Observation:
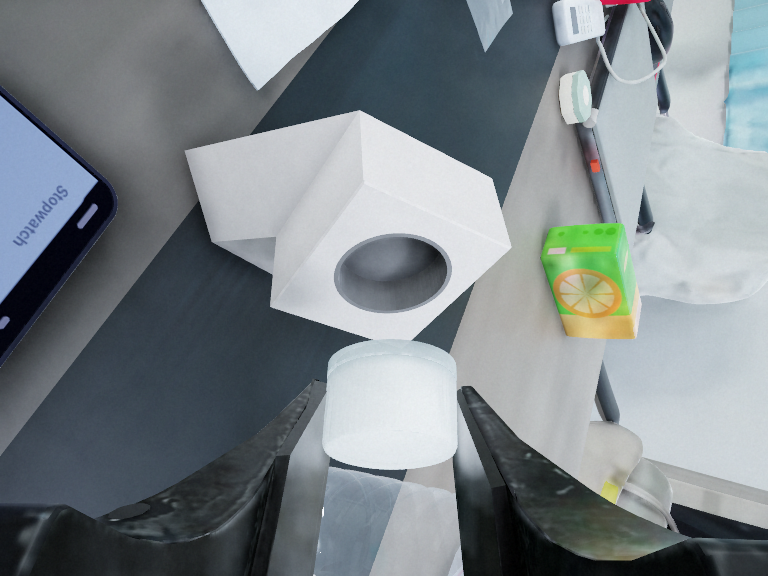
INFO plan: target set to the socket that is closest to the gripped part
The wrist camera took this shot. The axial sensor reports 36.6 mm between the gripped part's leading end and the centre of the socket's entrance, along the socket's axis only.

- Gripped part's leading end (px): [391, 368]
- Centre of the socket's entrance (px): [392, 276]
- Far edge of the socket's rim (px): [395, 310]
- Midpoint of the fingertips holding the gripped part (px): [389, 380]
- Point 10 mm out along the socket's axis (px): [395, 302]
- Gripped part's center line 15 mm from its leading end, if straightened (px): [396, 423]
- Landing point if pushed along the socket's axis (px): [383, 261]
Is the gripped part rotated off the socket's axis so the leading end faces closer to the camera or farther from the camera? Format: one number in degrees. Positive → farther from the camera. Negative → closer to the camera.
-8
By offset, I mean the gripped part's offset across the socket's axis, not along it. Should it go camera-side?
No.
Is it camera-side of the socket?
Yes.
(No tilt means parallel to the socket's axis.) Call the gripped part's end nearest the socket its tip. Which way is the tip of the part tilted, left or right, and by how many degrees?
Right, 5 degrees
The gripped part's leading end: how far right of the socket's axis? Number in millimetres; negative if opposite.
-2
